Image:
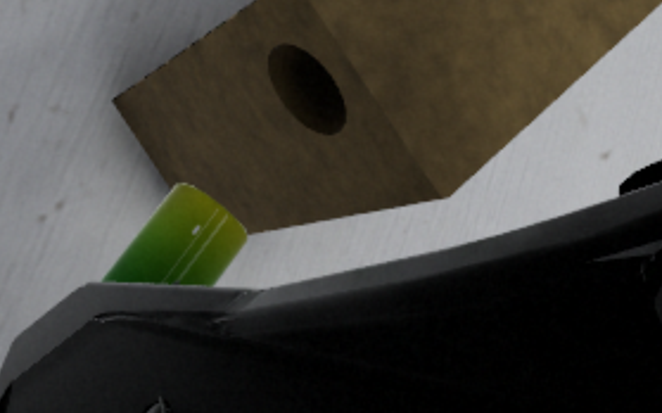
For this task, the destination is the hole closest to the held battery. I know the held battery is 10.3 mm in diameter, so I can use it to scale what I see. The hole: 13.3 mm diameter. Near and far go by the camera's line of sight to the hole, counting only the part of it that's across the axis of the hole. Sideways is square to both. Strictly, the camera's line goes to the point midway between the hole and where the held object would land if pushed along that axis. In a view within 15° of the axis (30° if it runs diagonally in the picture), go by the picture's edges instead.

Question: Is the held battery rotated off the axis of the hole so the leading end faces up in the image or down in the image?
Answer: up

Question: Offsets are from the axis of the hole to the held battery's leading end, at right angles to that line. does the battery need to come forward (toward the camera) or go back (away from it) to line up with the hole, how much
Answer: back, 1.3 mm

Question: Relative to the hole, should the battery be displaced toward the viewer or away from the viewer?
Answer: Away from the viewer

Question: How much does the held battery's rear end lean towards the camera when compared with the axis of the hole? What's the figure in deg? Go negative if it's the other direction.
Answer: -11

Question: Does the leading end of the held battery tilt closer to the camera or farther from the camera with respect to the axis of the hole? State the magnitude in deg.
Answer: 11° closer
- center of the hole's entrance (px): [305, 90]
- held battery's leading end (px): [214, 208]
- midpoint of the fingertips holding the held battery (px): [155, 307]
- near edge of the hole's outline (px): [328, 71]
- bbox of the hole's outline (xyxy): [267, 44, 345, 135]
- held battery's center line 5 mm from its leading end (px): [188, 243]
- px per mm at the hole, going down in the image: 8.0
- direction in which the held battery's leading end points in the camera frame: [0.61, -0.73, 0.30]
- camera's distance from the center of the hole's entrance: 11.9 cm
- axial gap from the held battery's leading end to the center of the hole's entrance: 19.9 mm
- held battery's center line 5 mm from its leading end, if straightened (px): [182, 234]
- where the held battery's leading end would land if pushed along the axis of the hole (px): [332, 116]
